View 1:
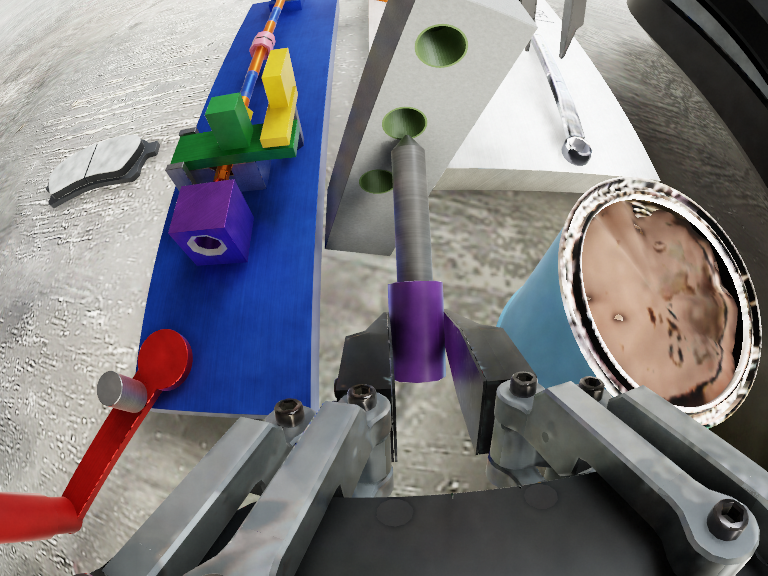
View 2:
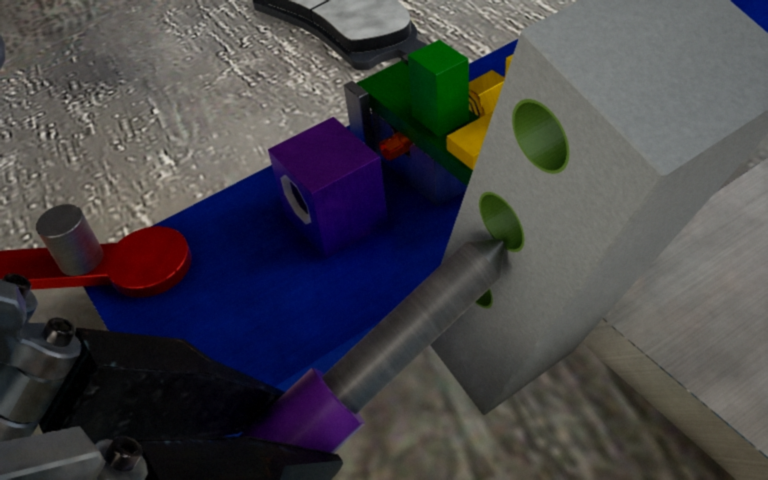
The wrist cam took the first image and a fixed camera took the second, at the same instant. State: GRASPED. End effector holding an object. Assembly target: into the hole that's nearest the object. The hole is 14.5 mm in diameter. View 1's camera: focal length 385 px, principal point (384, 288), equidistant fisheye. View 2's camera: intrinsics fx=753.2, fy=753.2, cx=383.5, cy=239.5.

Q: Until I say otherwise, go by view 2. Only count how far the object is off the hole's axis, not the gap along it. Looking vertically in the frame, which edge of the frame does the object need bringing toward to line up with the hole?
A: The top edge

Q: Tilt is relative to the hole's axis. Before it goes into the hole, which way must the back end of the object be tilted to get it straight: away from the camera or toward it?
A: The back end must be tilted 17° toward the camera.

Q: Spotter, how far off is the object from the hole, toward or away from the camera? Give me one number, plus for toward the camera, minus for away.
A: -4 mm

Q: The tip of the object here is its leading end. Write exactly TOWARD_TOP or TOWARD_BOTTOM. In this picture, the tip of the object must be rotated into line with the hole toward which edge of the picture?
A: TOWARD_BOTTOM

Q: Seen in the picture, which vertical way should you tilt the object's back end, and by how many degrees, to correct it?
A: Up, 11°
